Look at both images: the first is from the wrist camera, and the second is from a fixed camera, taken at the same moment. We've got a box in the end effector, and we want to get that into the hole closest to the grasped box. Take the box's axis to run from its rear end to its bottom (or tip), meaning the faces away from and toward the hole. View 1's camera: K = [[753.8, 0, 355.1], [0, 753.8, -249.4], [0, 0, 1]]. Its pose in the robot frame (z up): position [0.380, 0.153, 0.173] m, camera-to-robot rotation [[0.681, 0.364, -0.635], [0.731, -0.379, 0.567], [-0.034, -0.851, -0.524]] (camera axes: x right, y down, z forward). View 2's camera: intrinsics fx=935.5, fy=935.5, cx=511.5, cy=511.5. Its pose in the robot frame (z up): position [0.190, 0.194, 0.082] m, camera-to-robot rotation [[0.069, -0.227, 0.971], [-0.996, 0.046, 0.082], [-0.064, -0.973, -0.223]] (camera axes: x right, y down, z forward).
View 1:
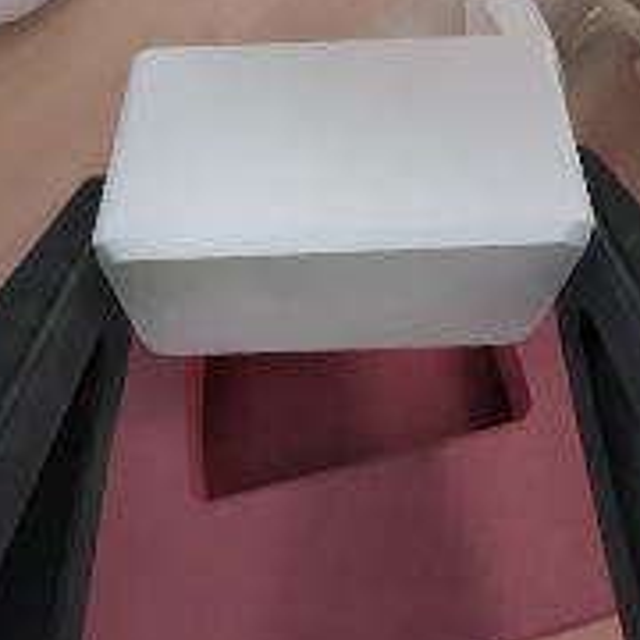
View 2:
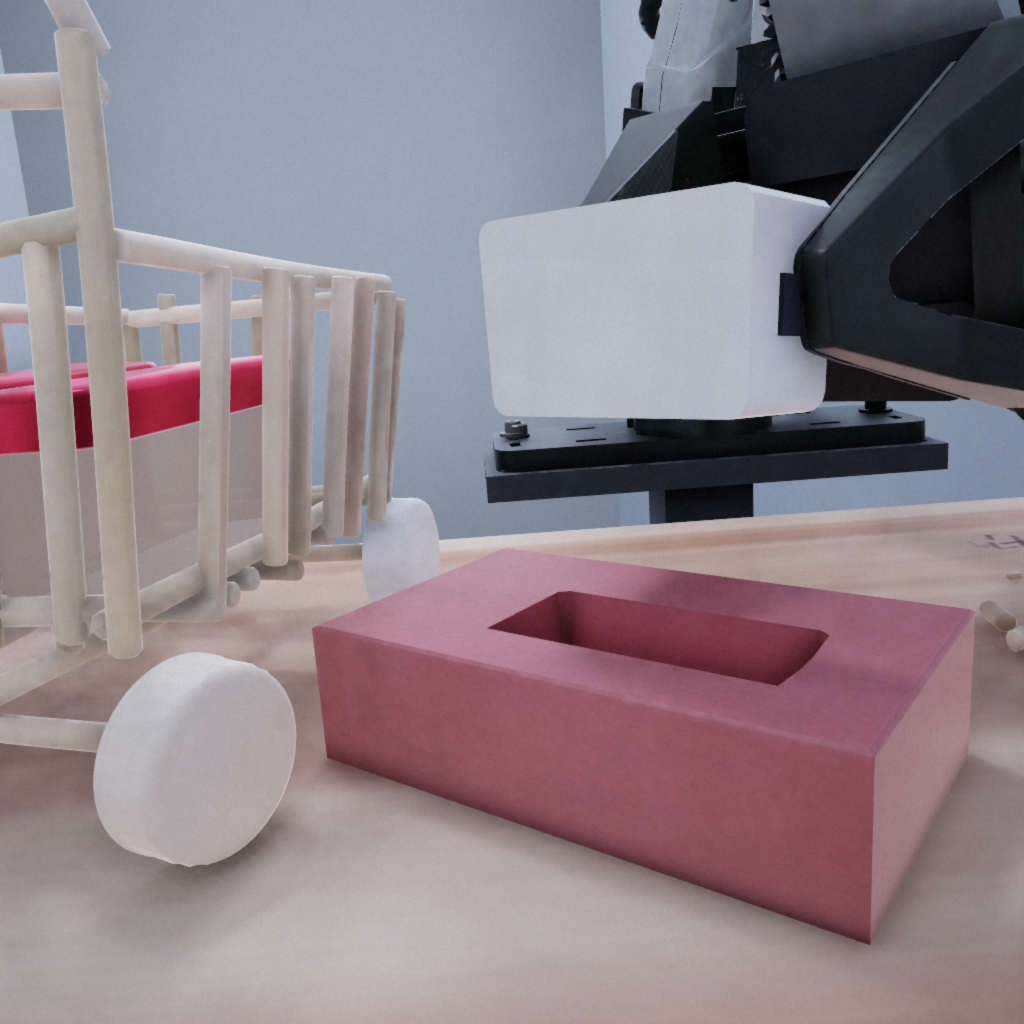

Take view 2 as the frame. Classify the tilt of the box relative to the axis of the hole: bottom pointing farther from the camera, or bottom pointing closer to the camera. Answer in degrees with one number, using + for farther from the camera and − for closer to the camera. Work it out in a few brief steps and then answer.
If it were straight, the box would be seen about 82° from end-on
It's seen about 86° from end-on
Its rear end leans 86 - 82 = 4° farther from the camera, so its bottom points closer to the camera
Answer: -4
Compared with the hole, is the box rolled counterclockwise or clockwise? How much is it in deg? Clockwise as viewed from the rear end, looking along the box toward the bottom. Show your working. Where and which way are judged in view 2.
Across its bottom, its midline runs from (541, 412) to (779, 423)
Matched to the hole, that would run from (527, 413) to (791, 422)
So it's rolled about 9° clockwise
Answer: 9° clockwise
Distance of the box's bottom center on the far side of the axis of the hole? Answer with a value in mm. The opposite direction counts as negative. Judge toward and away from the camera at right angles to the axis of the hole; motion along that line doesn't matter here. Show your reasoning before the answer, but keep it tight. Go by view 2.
View 2: bottom at (647, 417), hole at (655, 630)
View 1: bottom at (344, 251), hole at (352, 363)
Let g be the gap along the axis, d the offset away from view 2's camera, and s the offset to the right in view 2
s ≈ -0.1 mm
In view 2 it looks 33.5 mm out along the axis: 0.94 g + 0.35 d = 33.5
In view 1 it looks 11.7 mm out along the axis: 0.33 g - 0.79 d - 0.51 s = 11.7
Solving: g = 35.6 mm, d = 0.1 mm
Answer: +0.1
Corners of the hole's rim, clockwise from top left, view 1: (185, 316), (485, 248), (537, 415), (184, 507)
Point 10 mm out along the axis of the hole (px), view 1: (349, 335)
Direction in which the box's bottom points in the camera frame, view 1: [0.03, 0.81, 0.59]
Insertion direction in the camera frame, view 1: [0.03, 0.85, 0.52]
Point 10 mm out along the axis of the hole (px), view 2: (653, 573)
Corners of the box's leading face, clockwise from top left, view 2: (495, 415), (583, 409), (818, 419), (735, 428)
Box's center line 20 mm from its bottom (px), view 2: (649, 287)
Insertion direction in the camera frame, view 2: [0.06, 0.97, 0.22]
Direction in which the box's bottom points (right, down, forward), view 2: [0.01, 0.99, 0.16]
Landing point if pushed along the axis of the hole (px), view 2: (654, 630)
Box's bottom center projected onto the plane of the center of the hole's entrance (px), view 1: (353, 364)
